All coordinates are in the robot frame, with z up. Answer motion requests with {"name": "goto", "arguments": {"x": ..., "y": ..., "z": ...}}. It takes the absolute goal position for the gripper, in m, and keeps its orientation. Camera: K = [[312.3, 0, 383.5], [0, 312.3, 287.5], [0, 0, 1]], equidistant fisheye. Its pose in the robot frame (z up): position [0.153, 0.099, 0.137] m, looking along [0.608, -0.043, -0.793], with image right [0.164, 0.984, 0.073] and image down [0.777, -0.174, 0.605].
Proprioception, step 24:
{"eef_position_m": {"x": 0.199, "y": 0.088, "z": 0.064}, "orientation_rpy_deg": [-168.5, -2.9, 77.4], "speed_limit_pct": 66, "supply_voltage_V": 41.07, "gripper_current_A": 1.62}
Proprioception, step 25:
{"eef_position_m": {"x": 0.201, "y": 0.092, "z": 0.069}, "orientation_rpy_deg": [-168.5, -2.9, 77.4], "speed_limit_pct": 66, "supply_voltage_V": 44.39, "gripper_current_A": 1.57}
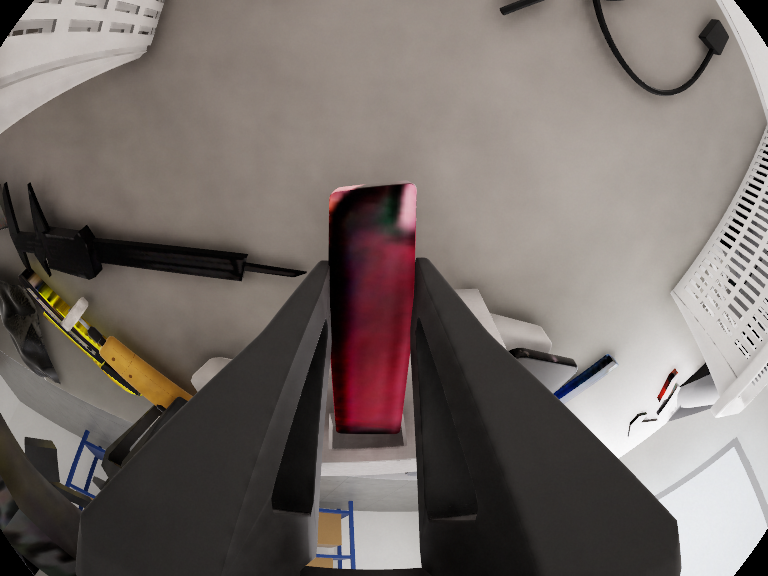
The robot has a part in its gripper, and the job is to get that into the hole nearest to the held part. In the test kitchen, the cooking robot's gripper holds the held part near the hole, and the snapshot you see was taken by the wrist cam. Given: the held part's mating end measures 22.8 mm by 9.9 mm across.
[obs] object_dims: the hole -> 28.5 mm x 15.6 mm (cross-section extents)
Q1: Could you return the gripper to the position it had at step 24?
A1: {"name": "goto", "arguments": {"x": 0.199, "y": 0.088, "z": 0.064}}
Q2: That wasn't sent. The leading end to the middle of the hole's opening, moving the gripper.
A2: {"name": "goto", "arguments": {"x": 0.204, "y": 0.091, "z": 0.069}}
